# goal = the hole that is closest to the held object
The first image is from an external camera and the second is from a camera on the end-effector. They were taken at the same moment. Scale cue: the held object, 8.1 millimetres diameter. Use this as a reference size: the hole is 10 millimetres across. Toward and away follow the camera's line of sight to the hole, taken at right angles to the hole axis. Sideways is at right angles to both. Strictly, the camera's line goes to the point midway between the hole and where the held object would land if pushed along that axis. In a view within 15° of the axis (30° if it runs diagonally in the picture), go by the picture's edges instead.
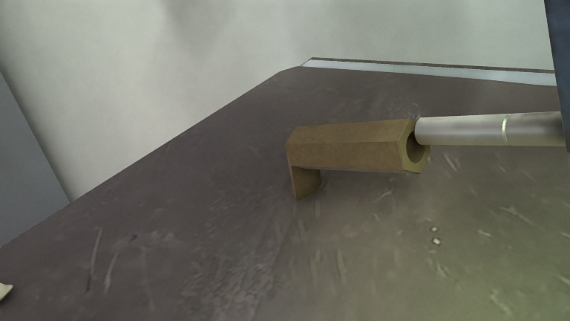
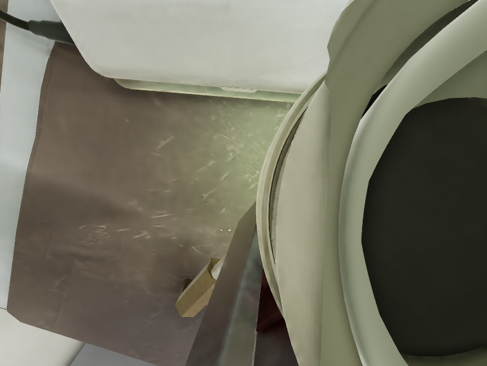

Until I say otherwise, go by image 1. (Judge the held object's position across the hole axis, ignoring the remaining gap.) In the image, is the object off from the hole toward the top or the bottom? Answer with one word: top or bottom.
top
